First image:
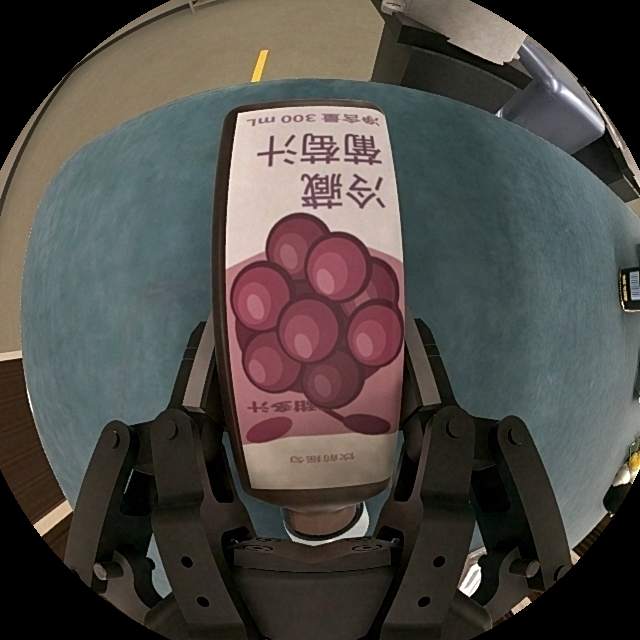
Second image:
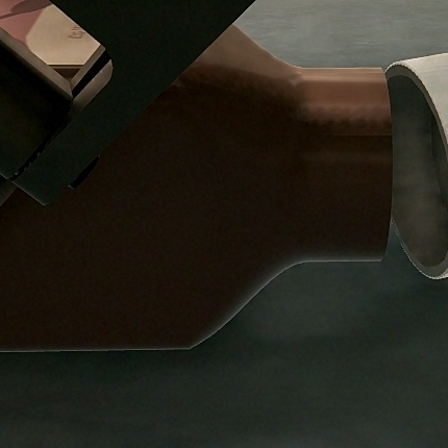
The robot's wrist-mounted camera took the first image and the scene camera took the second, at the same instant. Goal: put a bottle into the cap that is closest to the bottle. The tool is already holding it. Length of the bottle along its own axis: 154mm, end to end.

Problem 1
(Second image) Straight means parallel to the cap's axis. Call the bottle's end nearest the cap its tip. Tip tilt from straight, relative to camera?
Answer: 10.0° toward the camera.
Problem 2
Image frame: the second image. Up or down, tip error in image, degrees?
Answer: Down 10.6°
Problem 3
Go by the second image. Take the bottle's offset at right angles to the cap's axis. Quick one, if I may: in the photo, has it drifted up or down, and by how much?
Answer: Up, 2.4 mm
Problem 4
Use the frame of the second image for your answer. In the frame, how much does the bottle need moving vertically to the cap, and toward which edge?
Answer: 2.4 mm, toward the bottom edge
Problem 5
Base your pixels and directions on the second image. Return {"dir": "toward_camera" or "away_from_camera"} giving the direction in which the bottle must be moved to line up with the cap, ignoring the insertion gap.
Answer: {"dir": "away_from_camera"}
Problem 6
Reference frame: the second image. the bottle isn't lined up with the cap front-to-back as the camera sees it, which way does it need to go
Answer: back, away from the camera
